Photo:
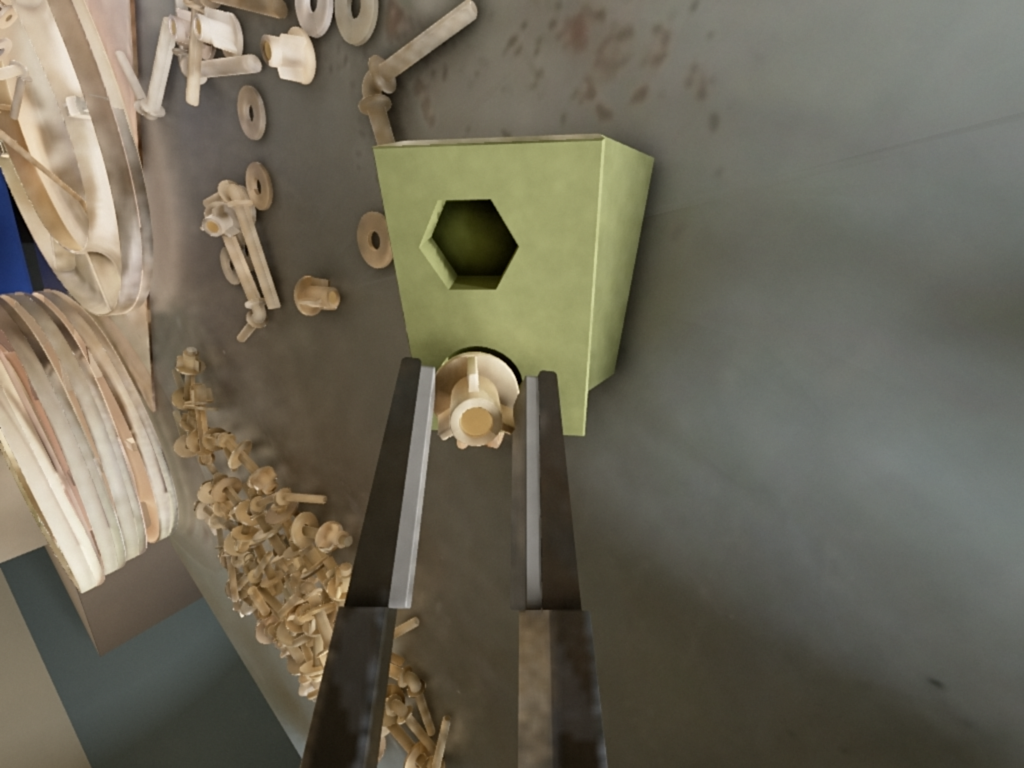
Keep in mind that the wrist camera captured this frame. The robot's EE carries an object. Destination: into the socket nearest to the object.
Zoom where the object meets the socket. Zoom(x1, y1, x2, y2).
zoom(400, 300, 580, 480)
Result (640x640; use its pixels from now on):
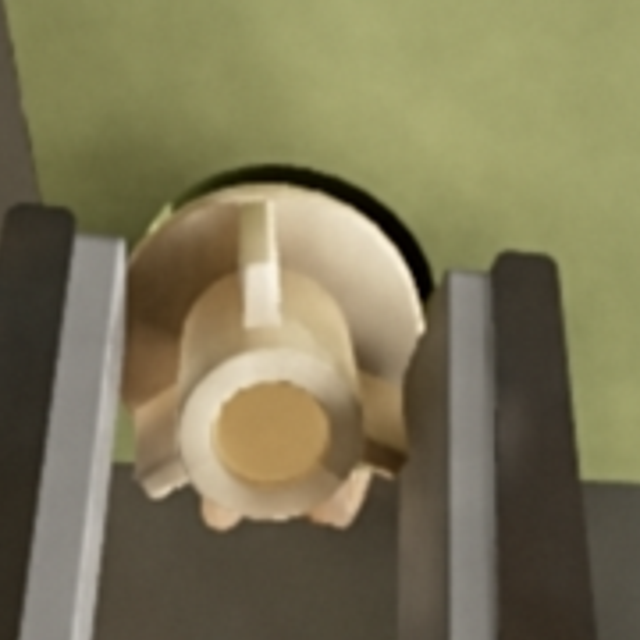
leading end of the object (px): (265, 332)
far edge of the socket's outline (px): (250, 411)
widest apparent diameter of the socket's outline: 303 px
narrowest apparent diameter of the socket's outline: 249 px
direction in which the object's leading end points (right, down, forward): [-0.10, -0.35, 0.93]
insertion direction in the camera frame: [0.11, -0.54, 0.84]
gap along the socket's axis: 8.7 mm
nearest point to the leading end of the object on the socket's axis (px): (268, 358)
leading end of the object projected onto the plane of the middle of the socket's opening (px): (284, 274)

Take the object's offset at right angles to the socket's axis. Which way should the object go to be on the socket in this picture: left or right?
right

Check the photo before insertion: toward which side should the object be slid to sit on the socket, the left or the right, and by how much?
The right, 0.8 mm

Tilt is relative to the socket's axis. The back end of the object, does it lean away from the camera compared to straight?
No

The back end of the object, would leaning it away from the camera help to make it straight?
Yes

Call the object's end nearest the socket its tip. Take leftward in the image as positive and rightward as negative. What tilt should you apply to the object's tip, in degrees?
-7.6°

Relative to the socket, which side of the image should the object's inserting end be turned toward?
Right
